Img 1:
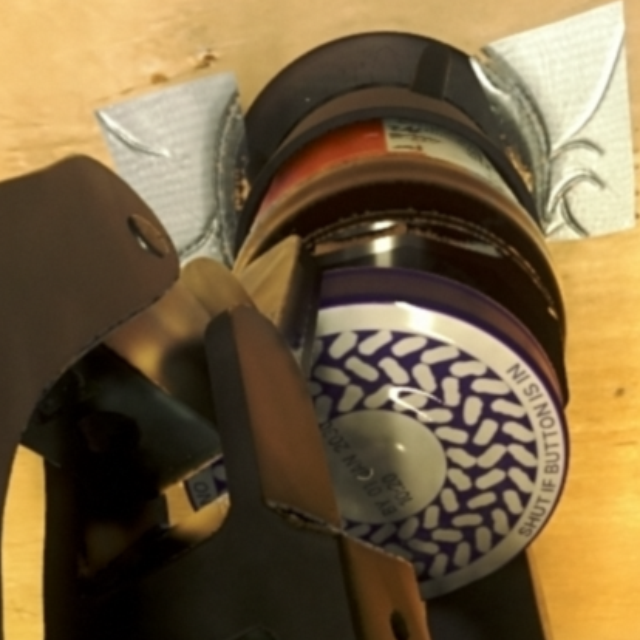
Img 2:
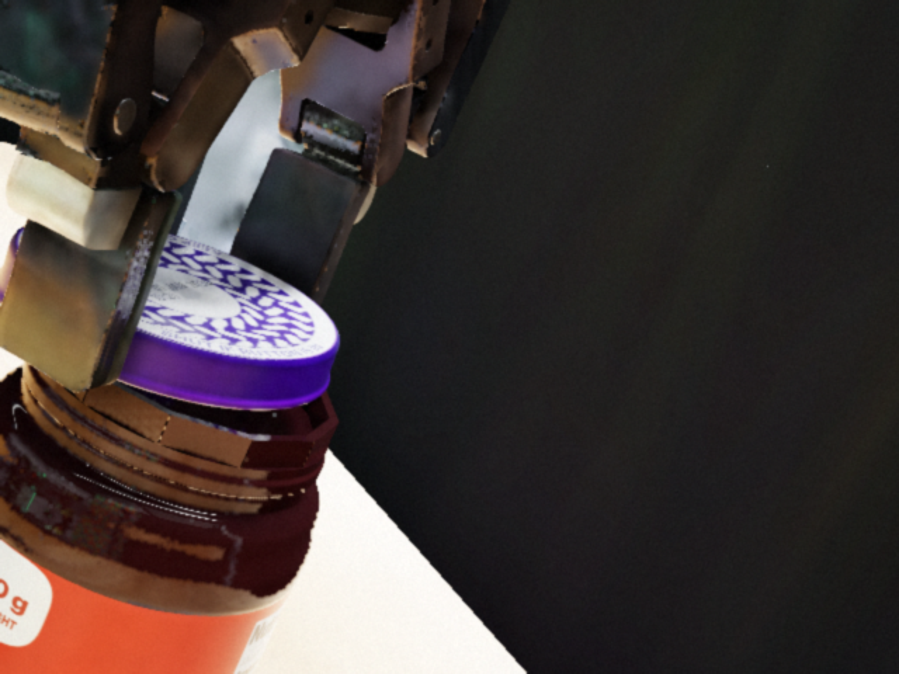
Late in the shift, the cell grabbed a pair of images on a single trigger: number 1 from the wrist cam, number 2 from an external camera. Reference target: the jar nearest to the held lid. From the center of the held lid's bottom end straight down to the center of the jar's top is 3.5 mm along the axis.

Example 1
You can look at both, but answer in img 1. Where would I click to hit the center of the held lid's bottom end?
(374, 440)
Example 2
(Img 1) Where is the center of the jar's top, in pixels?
(402, 398)
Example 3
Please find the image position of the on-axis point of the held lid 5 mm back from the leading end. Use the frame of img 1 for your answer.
(374, 457)
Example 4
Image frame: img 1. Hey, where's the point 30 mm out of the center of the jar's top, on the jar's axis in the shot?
(412, 502)
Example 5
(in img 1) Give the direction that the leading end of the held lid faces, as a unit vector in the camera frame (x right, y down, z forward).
[0.00, -0.53, 0.85]
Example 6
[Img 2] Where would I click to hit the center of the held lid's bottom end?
(167, 329)
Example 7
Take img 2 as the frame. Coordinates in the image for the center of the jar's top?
(198, 362)
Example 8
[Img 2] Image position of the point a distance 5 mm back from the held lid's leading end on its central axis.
(175, 306)
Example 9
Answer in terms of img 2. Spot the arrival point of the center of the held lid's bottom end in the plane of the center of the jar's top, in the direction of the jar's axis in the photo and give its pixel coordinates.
(161, 344)
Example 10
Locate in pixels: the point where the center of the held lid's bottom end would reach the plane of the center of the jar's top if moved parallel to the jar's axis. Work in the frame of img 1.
(374, 429)
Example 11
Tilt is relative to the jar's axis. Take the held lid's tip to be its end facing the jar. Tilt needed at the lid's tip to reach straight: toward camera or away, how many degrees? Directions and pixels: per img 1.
Away, 4°
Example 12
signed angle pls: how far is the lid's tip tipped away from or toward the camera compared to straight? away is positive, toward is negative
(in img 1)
-4°
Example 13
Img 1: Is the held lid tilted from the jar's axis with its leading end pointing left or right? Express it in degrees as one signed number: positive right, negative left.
+1
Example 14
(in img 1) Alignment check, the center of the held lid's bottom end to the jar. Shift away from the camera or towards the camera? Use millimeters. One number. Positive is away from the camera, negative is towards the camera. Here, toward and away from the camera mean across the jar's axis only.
-6.1
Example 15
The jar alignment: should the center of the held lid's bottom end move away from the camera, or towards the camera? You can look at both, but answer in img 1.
towards
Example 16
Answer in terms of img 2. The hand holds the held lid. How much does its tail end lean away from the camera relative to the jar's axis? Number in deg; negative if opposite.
-1
